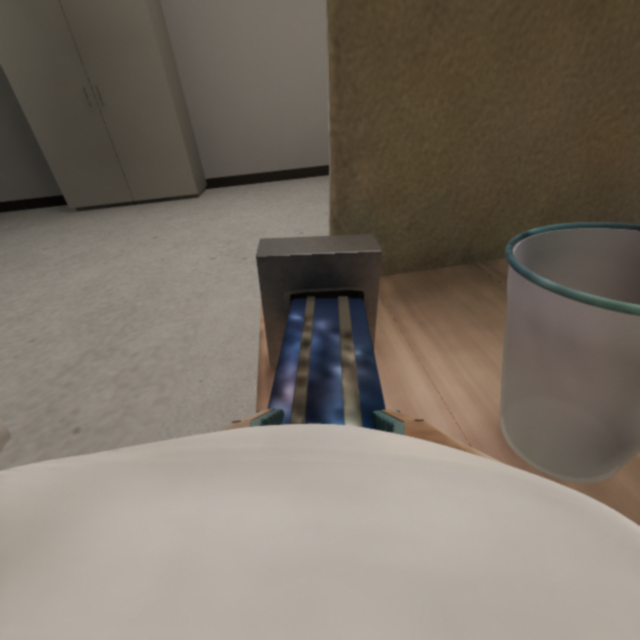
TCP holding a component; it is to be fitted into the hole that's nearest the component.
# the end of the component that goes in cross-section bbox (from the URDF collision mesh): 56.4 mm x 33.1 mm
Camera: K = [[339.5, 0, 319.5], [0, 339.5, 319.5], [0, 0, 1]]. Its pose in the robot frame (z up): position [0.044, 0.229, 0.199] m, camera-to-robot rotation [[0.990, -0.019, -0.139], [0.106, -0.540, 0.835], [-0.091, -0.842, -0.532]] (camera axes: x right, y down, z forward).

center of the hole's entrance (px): [327, 311]
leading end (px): [327, 314]
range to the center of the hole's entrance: 27.6 cm
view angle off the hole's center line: 30.9°
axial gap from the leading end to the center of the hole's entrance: 0.5 cm
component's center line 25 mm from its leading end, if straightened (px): [330, 331]
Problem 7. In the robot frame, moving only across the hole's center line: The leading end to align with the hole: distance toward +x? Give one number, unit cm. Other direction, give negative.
0.0
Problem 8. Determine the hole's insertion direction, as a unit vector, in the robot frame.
[-0.17, 0.98, 0.00]
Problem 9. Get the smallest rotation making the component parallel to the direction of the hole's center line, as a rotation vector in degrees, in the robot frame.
[4, 1, 5]
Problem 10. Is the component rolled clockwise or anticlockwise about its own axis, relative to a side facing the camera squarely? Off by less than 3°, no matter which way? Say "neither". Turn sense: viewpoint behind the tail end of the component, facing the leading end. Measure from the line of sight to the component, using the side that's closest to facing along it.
neither
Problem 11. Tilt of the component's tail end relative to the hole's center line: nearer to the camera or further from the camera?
nearer
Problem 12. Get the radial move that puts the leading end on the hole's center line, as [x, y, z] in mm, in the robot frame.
[0.1, 0.0, 0.2]
